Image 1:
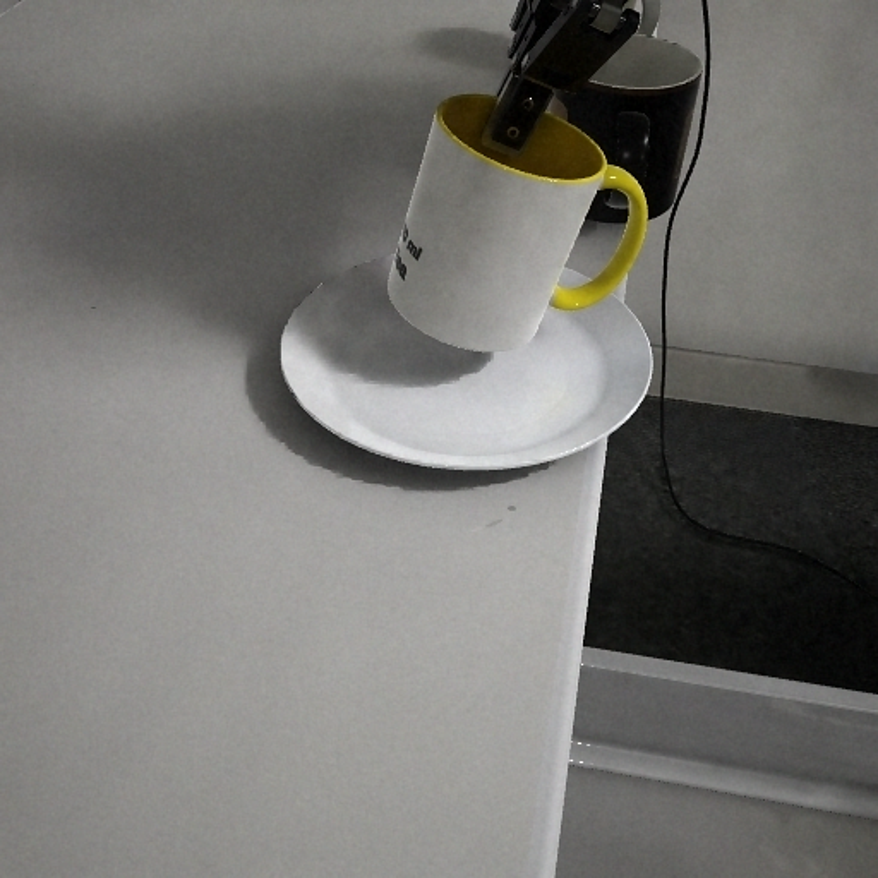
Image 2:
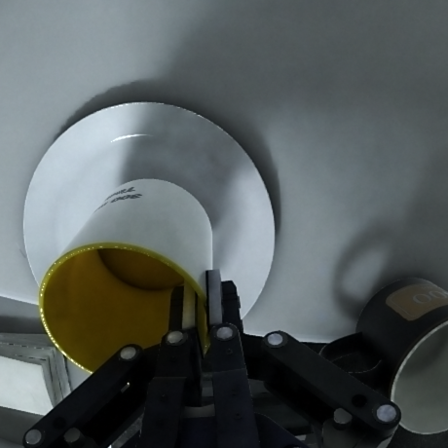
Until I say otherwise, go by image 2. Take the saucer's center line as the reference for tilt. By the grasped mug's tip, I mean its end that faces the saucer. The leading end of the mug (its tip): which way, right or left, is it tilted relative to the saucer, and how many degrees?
Left, 2.6°

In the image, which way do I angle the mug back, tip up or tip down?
Tip down

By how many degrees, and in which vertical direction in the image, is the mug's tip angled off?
14.9° up

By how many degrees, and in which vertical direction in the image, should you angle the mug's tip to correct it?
14.9° down

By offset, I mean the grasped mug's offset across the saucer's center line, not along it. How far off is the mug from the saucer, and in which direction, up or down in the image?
4.0 mm up

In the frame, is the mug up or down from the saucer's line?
It's up from the line in the frame.

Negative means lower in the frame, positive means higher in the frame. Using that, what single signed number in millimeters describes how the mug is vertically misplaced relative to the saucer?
+4.0 mm

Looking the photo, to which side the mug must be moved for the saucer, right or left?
Left

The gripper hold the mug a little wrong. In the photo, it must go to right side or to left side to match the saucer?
Left side
